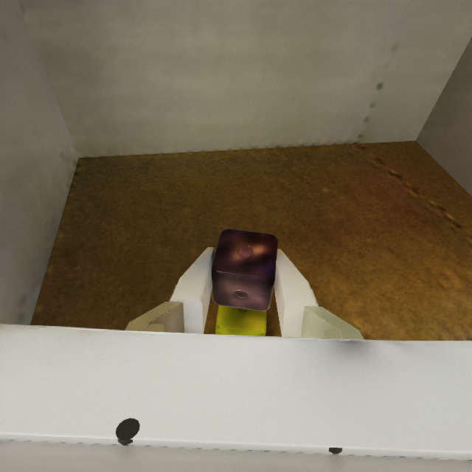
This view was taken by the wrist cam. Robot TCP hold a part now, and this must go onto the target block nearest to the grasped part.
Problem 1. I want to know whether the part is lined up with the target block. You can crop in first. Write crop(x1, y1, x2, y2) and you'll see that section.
crop(190, 230, 330, 370)
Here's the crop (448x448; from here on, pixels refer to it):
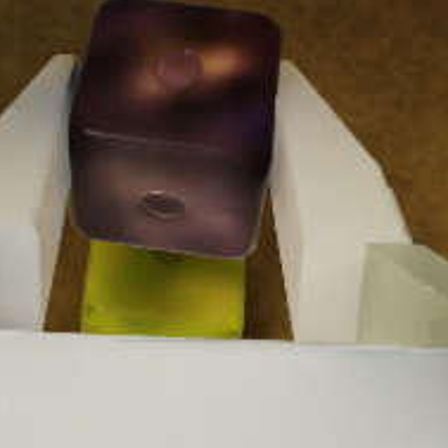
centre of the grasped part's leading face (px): [172, 178]
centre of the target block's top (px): [167, 246]
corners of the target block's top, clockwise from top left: [101, 176], [243, 189], [239, 324], [83, 309]
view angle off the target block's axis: 29°
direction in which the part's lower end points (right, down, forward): [-0.01, 0.67, 0.74]
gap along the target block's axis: 28.0 mm
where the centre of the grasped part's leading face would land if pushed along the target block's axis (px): [165, 245]
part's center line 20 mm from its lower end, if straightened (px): [178, 121]
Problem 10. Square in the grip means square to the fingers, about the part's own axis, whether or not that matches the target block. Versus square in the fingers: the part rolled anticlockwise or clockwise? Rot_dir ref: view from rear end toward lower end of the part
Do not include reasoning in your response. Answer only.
clockwise
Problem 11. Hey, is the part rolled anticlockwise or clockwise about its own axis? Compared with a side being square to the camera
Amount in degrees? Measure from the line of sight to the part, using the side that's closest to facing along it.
clockwise, 5°
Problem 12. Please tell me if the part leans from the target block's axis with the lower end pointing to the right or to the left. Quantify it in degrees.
right, 1°
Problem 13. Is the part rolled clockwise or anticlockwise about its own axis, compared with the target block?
clockwise
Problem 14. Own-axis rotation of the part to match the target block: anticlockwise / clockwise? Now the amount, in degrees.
anticlockwise, 4°
